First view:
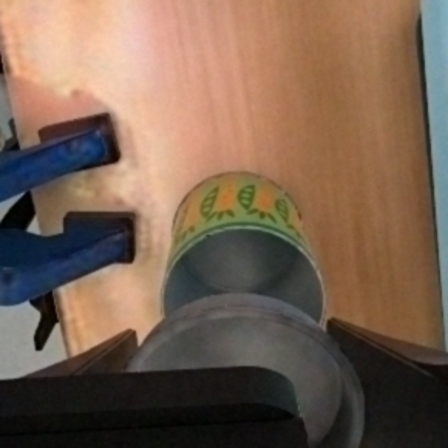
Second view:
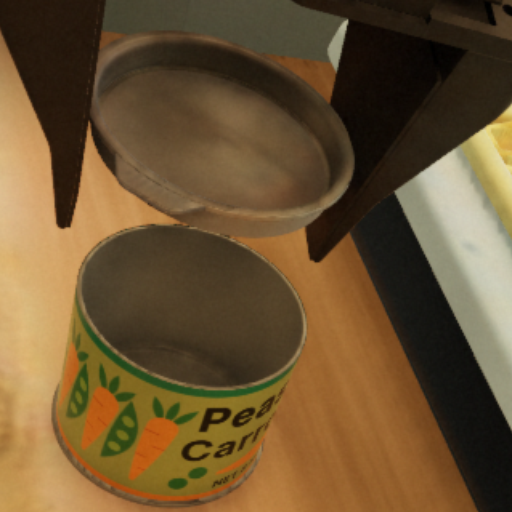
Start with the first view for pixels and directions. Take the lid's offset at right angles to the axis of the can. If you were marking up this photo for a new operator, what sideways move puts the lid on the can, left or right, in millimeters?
Right, 3.7 mm

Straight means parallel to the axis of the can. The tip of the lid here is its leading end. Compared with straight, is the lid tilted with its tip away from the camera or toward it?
It's tilted with its tip toward the camera.

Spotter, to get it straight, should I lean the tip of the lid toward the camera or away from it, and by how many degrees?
Away from the camera, 3°

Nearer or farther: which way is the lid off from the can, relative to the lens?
Nearer

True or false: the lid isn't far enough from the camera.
True

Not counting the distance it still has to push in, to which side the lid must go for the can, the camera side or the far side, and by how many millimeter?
To the far side, 7.1 mm.
